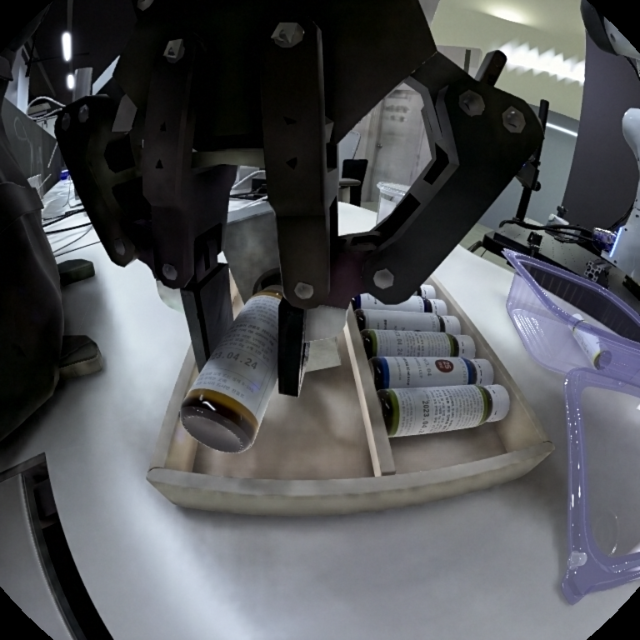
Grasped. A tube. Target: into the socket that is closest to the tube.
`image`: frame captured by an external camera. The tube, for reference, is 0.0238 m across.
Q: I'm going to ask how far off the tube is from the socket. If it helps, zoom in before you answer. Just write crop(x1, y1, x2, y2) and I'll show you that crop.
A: crop(110, 190, 410, 490)
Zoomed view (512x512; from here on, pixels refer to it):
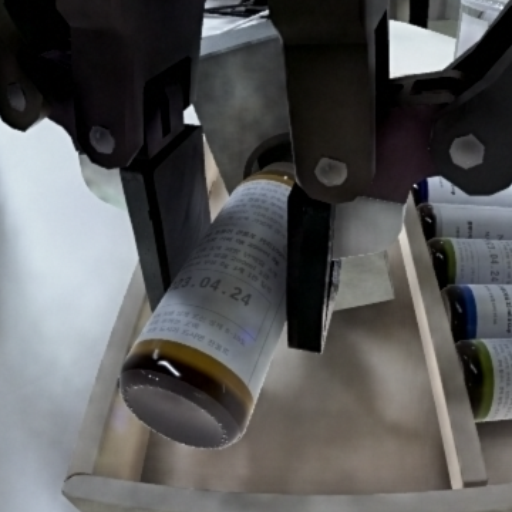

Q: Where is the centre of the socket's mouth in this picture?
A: (296, 181)

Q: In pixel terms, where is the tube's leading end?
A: (287, 191)

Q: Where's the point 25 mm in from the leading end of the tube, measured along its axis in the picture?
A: (257, 249)

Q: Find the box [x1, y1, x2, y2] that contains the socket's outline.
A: [251, 139, 343, 219]

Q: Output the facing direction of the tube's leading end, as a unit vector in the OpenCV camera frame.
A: [0.17, -0.57, 0.80]

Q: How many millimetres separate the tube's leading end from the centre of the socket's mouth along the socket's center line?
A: 2 mm

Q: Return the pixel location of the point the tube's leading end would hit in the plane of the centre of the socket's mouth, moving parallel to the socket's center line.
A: (288, 187)

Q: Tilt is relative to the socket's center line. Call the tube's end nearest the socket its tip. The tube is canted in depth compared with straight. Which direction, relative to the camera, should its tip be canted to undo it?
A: Away from the camera

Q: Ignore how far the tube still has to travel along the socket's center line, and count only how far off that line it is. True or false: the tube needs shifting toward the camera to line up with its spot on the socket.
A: True

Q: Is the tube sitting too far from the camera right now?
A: Yes

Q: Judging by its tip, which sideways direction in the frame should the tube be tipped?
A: Left
